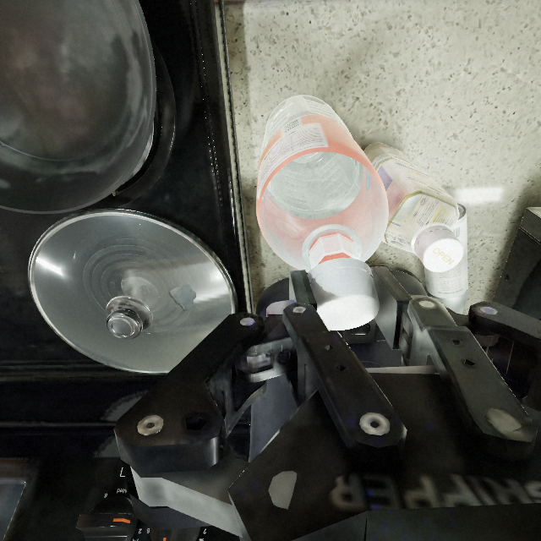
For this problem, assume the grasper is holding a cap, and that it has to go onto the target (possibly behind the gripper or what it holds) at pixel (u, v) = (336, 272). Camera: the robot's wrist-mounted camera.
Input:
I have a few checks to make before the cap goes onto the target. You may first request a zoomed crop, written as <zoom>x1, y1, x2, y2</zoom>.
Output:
<zoom>260, 200, 390, 330</zoom>
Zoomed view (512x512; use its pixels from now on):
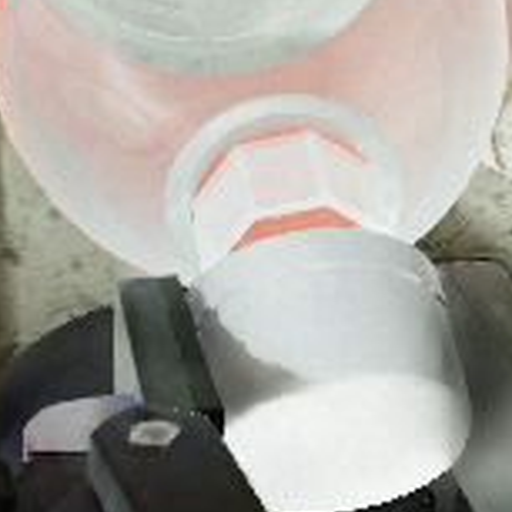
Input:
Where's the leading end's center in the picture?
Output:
(305, 307)
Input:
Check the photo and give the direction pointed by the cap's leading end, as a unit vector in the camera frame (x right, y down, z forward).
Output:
[-0.06, -0.80, 0.60]
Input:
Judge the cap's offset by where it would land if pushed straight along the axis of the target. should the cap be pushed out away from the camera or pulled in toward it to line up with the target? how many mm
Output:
pushed out away from the camera, 3 mm
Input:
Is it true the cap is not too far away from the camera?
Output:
Yes
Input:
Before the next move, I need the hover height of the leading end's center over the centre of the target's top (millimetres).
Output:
9 mm
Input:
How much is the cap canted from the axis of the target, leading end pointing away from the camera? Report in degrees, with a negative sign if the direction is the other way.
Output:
-21
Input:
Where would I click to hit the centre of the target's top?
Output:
(302, 284)
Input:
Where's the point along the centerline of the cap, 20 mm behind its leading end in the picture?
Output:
(337, 453)
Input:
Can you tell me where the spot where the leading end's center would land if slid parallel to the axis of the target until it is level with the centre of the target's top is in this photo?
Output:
(296, 266)
